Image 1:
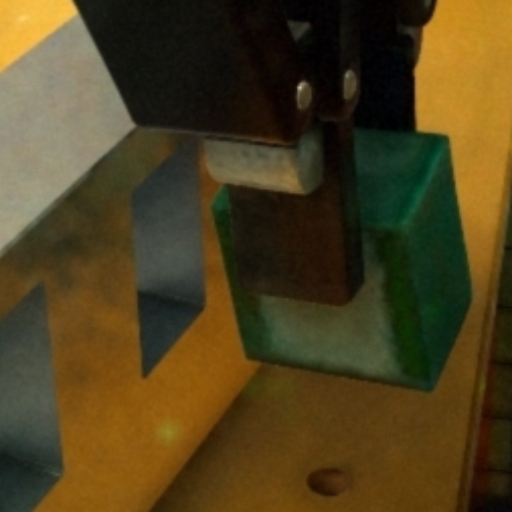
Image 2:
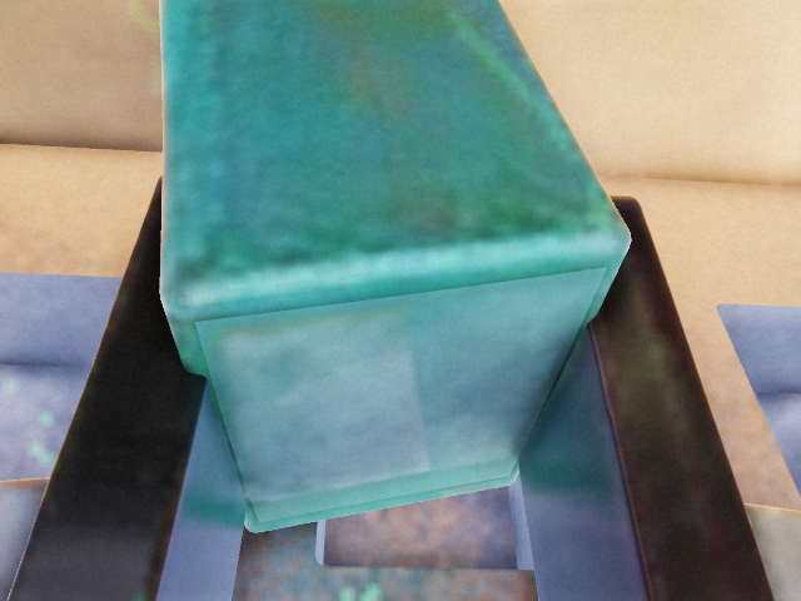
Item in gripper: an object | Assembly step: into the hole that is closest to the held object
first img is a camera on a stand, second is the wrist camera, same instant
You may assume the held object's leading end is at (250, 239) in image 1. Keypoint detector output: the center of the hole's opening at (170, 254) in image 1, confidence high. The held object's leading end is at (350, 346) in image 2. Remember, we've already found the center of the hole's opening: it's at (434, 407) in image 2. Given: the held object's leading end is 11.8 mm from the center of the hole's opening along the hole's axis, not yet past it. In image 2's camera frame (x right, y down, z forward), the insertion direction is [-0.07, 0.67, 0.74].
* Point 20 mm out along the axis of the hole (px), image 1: (265, 275)
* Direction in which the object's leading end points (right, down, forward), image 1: [-0.86, -0.10, 0.51]
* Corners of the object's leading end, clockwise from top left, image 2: (223, 235), (424, 212), (516, 488), (245, 540)
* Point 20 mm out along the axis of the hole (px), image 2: (454, 305)
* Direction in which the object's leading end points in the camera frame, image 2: [-0.06, 0.62, 0.79]
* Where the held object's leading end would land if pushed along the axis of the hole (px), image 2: (349, 402)
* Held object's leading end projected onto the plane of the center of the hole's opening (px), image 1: (195, 228)
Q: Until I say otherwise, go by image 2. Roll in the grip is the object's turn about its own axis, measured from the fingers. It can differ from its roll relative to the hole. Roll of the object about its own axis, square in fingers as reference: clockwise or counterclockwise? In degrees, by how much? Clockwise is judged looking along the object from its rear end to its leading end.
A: 12° counterclockwise
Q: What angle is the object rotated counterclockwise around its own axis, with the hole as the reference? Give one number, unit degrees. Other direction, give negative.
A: 12
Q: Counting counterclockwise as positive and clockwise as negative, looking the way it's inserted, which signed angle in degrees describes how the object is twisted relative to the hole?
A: 12°
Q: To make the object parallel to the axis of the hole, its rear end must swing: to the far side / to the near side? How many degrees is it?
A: 4° to the far side
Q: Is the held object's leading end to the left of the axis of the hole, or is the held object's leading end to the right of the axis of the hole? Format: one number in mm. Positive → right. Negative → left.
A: -11.2
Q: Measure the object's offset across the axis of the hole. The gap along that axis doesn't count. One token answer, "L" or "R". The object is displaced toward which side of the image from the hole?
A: L
